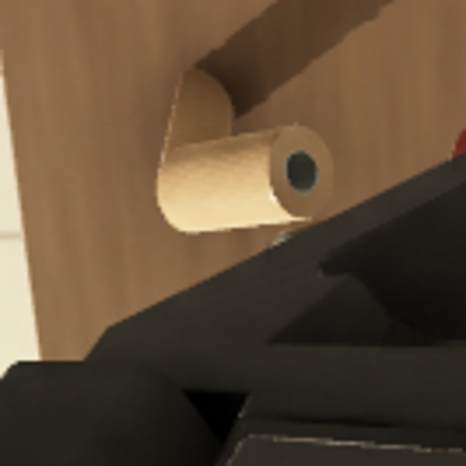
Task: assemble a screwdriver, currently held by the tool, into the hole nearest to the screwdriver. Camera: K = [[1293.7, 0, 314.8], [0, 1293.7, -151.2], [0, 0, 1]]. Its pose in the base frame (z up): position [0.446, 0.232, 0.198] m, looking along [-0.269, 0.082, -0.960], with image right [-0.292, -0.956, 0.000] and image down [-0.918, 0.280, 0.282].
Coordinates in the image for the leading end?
(266, 254)

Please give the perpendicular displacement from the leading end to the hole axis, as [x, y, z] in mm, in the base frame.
[4.1, -6.5, -10.7]

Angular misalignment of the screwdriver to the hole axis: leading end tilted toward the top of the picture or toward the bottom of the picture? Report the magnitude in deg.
Can't tell exactly from this view: probably between 22.0 degrees up and 10.0 degrees down. I'd look again from closer, or from another side.

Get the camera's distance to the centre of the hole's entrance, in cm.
18.0 cm

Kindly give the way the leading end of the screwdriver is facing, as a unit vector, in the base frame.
[-0.24, 0.87, -0.44]

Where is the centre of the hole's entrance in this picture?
(301, 171)

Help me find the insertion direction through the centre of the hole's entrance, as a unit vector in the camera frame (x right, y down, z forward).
[-0.69, 0.27, 0.67]

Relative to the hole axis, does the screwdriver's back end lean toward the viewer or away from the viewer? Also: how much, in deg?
Unclear from this view: probably between 11.0 degrees toward and 21.0 degrees away. I'd look again from closer, or from another side.

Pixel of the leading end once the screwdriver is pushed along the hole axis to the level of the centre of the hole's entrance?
(262, 255)

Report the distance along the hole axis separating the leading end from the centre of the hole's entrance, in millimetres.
0.8 mm

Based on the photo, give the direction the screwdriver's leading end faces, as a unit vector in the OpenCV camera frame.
[-0.76, 0.34, 0.56]

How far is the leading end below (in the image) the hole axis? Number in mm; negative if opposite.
+9.9

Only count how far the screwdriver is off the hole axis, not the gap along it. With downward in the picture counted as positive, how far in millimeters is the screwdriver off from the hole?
+9.9 mm

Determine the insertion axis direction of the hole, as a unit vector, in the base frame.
[-0.23, 0.79, -0.57]

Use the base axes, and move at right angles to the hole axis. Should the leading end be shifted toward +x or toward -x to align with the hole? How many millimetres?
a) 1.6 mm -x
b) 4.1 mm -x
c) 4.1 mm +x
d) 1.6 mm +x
c

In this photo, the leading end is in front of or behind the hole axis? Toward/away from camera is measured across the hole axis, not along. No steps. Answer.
in front
